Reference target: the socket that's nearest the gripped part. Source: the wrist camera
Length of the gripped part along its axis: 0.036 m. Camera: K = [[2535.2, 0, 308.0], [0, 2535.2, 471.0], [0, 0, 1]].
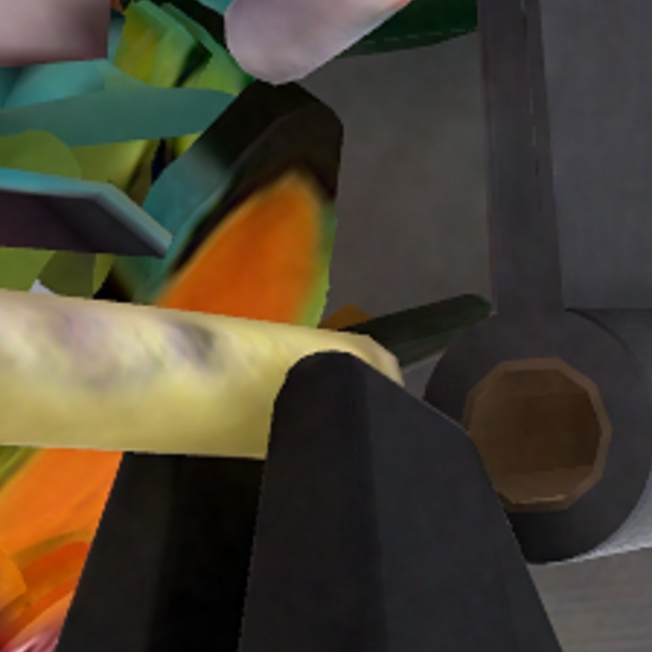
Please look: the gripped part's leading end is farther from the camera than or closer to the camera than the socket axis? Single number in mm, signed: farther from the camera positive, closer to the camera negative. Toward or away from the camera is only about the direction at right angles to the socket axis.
3
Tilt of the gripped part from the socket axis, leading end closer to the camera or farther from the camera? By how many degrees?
7° closer
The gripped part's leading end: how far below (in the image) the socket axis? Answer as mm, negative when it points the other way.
-2
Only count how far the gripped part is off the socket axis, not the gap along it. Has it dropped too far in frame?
No
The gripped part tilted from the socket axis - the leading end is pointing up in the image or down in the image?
down
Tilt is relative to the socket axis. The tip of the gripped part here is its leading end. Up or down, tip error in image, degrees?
Down 5°
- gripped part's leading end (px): [374, 401]
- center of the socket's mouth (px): [533, 435]
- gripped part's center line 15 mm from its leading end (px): [177, 384]
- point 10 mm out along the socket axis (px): [450, 443]
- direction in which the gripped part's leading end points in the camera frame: [0.60, 0.03, 0.80]
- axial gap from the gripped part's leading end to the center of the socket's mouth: 13 mm
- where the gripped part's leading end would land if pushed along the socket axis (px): [485, 395]
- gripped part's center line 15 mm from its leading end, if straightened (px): [215, 410]
